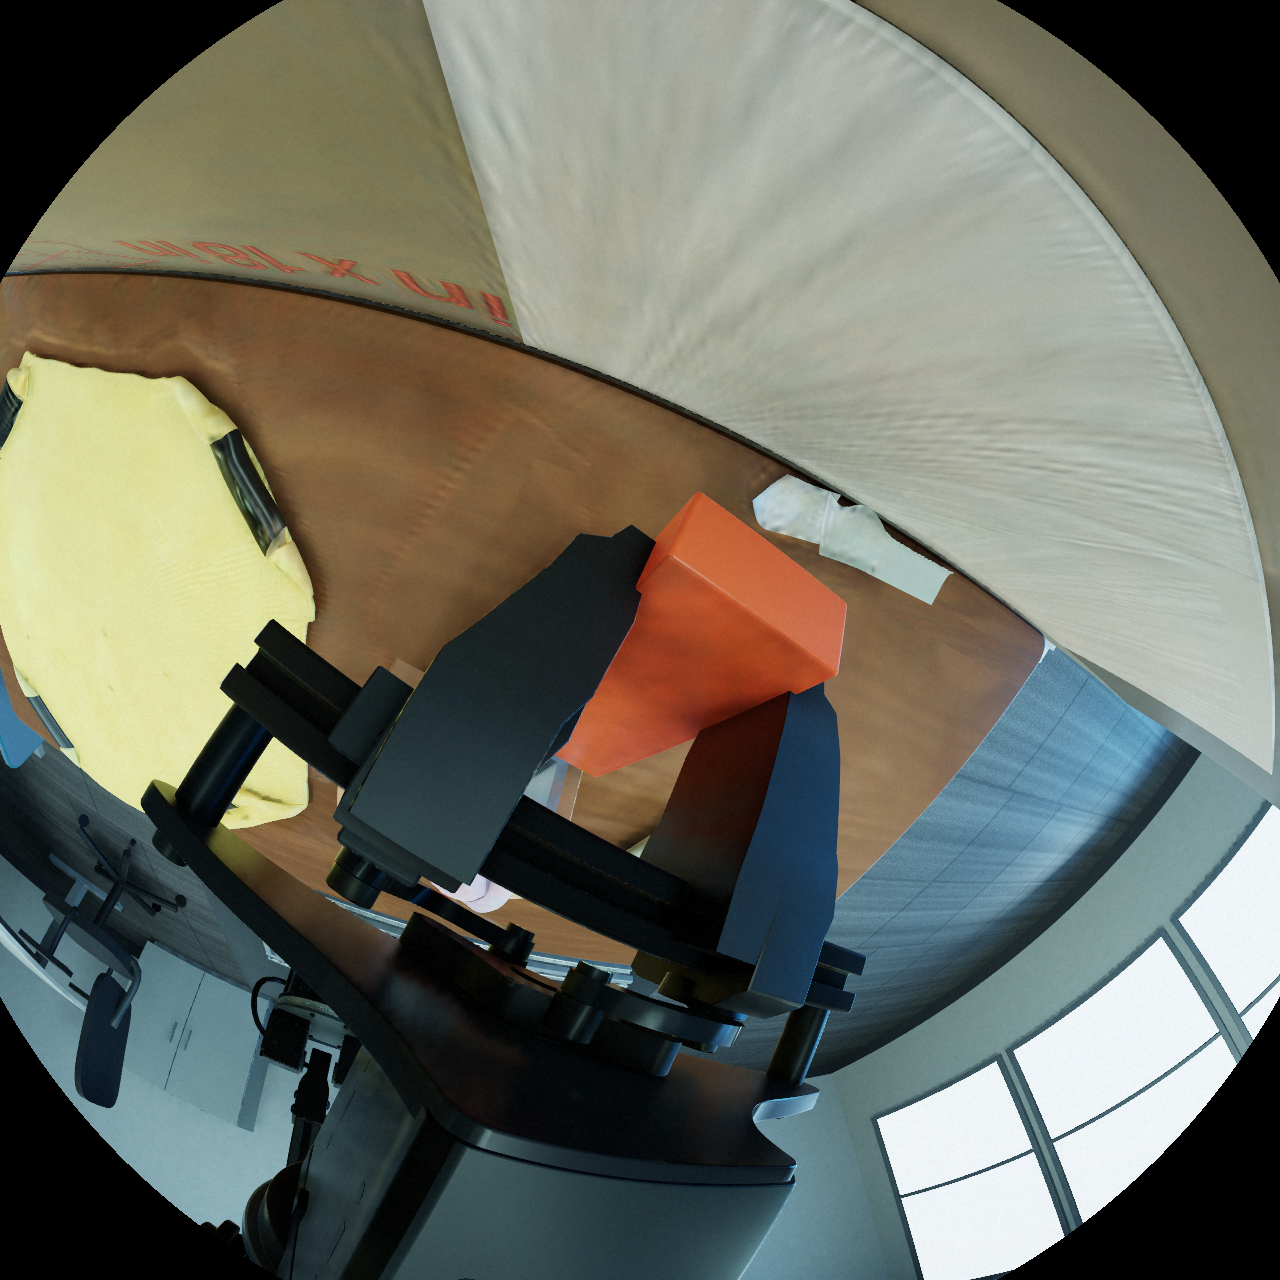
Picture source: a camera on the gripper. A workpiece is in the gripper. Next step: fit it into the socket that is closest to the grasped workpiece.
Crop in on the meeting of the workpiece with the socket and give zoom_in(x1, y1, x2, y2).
zoom_in(350, 380, 840, 870)
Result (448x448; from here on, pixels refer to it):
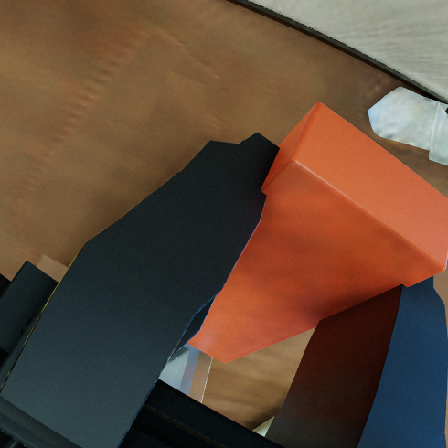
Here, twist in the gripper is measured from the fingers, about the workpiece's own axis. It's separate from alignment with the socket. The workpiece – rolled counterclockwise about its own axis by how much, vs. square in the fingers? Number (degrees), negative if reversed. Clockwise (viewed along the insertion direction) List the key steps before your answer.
Across its leading end, its midline runs from (152, 299) to (233, 345)
Square in the fingers, that would run from (153, 297) to (232, 346)
So it's rolled about 2° counterclockwise
Answer: 2
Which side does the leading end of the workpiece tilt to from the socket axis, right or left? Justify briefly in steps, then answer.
Leading end at (193, 322)
50 mm back along its center line: (268, 269)
If it were straight, that would be at (290, 247)
The difference has a component of 21.5 px left
At about 4.16 px/mm, that's 21.5 / 4.16 = 5.2 mm
Its tail end leans asin(5.2 / 50) = 6° that way, so its leading end points right
Answer: Right
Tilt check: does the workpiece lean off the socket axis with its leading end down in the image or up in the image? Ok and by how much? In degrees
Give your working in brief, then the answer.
Leading end at (193, 322)
50 mm back along its center line: (268, 269)
If it were straight, that would be at (290, 247)
The difference has a component of 26.8 px down in the image
At about 4.08 px/mm, that's 26.8 / 4.08 = 6.6 mm
Its tail end leans asin(6.6 / 50) = 8° that way, so its leading end points up in the image
Answer: Up, 8°
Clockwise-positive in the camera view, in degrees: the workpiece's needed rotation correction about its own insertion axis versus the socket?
-7°
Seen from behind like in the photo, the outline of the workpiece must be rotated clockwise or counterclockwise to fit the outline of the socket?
counterclockwise
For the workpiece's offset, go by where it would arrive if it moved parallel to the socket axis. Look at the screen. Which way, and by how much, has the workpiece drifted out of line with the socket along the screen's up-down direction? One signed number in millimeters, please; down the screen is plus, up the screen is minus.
-8.4 mm
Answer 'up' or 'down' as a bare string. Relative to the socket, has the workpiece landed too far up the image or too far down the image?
up
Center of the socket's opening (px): (141, 351)
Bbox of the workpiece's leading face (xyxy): [142, 280, 241, 364]
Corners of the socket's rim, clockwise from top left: (105, 310), (190, 349), (178, 391), (88, 353)
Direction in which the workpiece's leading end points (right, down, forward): [-0.44, 0.38, 0.81]
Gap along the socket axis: 11.8 mm
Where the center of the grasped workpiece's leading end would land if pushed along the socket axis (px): (178, 334)
